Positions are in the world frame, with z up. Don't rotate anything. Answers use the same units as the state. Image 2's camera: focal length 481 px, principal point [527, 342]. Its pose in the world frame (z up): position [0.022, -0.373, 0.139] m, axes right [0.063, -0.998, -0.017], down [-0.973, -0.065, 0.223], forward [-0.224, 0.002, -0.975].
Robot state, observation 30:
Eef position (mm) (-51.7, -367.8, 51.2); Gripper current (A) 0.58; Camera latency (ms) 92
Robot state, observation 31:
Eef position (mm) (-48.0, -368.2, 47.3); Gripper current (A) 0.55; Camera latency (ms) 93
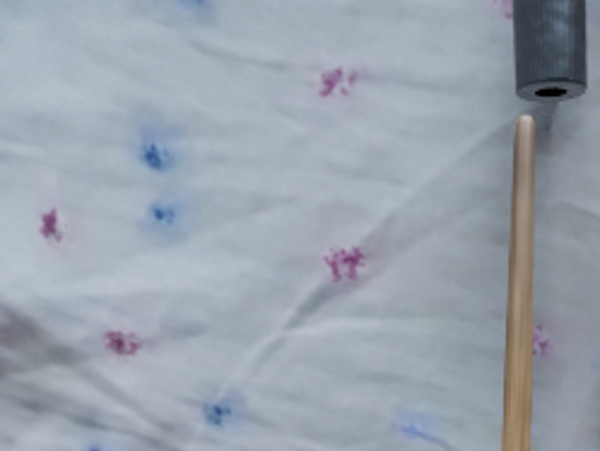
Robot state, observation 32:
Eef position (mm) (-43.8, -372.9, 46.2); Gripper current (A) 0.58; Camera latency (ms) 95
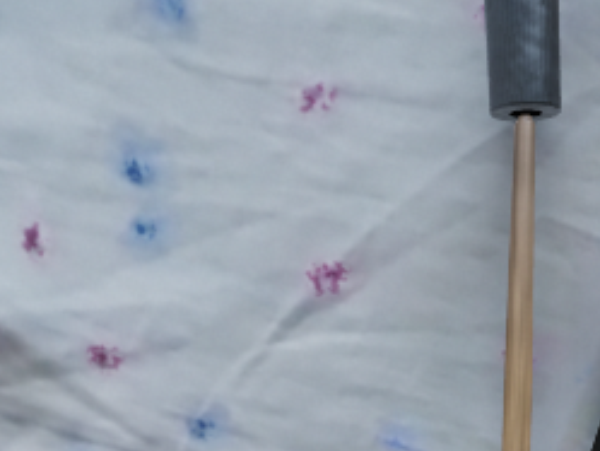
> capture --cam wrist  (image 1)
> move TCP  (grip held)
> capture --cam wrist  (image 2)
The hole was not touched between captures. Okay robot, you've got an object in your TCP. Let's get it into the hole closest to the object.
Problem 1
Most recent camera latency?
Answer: 95 ms

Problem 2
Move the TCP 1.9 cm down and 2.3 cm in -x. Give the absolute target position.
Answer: (-66.8, -372.9, 27.2)
